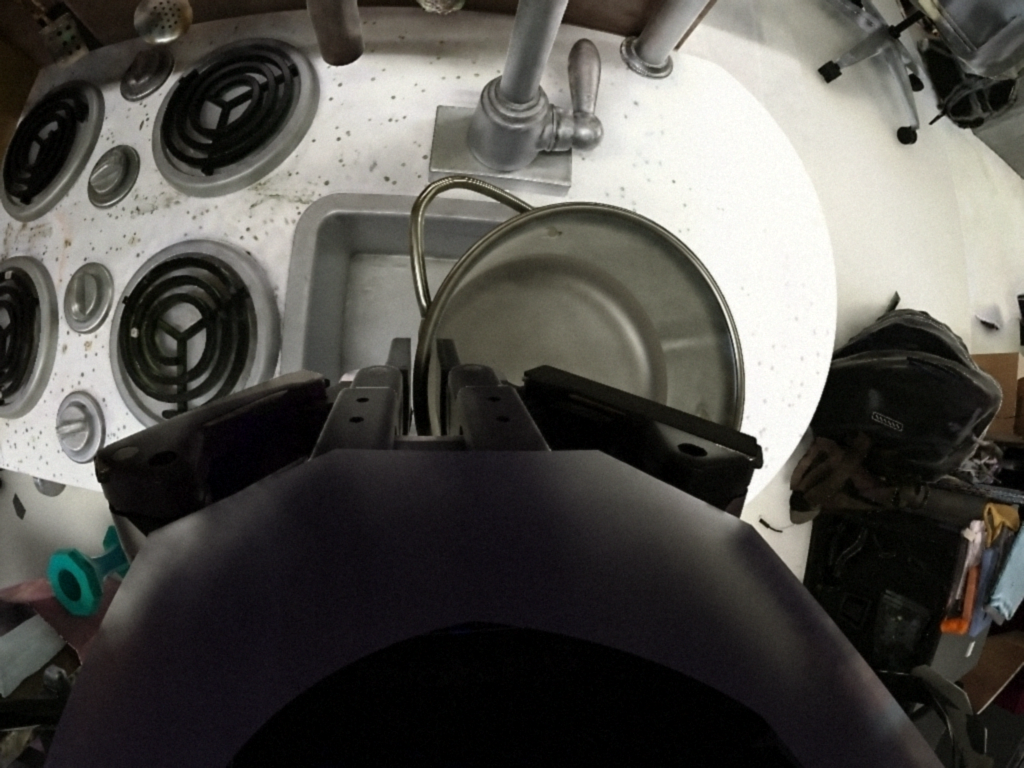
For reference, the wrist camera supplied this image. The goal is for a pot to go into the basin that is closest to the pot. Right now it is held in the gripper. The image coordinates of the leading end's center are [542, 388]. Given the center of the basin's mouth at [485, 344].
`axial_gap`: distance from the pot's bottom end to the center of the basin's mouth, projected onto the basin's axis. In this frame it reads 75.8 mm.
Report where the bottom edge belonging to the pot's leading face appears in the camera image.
[542, 501]
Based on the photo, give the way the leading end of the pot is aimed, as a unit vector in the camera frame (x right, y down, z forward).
[-0.32, 0.01, 0.95]
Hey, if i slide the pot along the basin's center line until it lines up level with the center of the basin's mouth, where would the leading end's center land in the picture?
[516, 386]
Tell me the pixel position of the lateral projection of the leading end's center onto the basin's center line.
[500, 331]
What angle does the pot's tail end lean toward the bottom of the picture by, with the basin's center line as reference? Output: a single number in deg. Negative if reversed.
-1
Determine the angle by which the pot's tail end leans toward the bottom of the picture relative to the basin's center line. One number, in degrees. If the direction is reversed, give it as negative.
-1
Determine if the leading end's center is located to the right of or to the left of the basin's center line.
Right
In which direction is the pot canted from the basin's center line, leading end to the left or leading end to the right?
Left
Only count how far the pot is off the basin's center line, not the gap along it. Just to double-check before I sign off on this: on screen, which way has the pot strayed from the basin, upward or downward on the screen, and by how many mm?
Downward, 25.6 mm
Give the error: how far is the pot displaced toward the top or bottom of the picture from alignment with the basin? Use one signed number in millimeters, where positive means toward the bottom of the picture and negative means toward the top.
+25.6 mm
